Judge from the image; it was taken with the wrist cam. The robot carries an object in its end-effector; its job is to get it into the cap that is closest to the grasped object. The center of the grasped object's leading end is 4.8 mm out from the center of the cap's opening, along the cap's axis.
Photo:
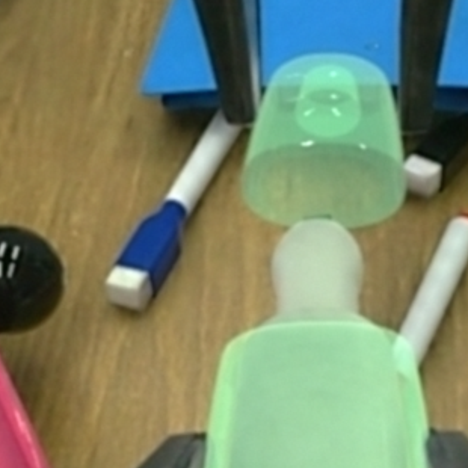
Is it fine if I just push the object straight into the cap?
No. Tilt the object's rear end 2.2° to the left and 3.7° nearer to the camera, pivoting on its leading end. Move the object 2 mm nearer to the camera. Then slide it straight in.
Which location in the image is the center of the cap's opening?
(323, 187)
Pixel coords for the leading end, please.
(317, 215)
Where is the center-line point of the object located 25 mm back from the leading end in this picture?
(317, 322)
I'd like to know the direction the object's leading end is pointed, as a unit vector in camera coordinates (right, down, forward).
[-0.01, -0.68, 0.73]
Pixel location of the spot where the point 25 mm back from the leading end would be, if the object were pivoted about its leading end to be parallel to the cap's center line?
(311, 312)
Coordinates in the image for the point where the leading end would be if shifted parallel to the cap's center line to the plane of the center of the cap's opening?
(318, 199)
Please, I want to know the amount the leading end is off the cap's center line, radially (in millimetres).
2 mm
